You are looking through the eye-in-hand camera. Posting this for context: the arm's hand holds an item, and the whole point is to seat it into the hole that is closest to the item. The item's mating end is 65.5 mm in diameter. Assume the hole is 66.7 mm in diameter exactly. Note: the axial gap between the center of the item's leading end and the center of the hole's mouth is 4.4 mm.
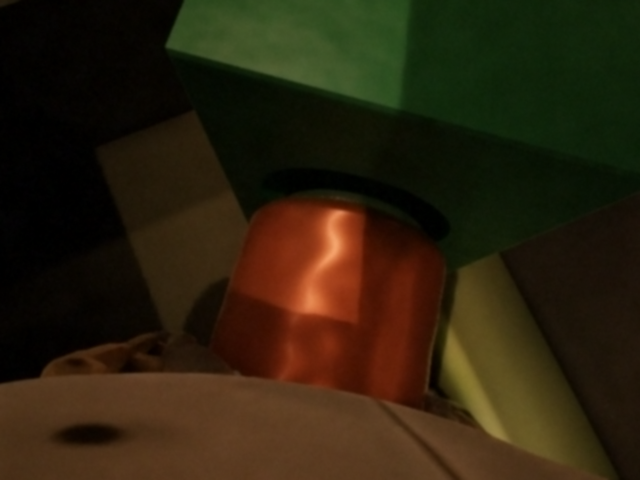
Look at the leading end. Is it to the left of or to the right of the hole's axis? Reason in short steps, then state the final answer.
Leading end at x=351, y=222, hole at x=351, y=213
Gap along the axis ≈ 4.4 mm
Pushed straight in, it lands at x=354, y=211
Its miss has a component of 2.1 px to the right
Scale that way ≈ 2.9 px/mm
Offset = 2.1 / 2.9 = 0.7 mm
Answer: right
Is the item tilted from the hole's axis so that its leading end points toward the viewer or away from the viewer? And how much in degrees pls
5° away
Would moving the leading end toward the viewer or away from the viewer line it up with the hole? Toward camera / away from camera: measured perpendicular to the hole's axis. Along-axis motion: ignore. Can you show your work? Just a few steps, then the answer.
Leading end at x=351, y=222, hole at x=351, y=213
Gap along the axis ≈ 4.4 mm
Pushed straight in, it lands at x=354, y=211
Its miss has a component of 2.7 px toward the viewer
Scale that way ≈ 0.9 px/mm
Offset = 2.7 / 0.9 = 3.0 mm
Answer: away
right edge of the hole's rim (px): x=446, y=237
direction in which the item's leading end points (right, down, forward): [0.25, -0.92, 0.31]
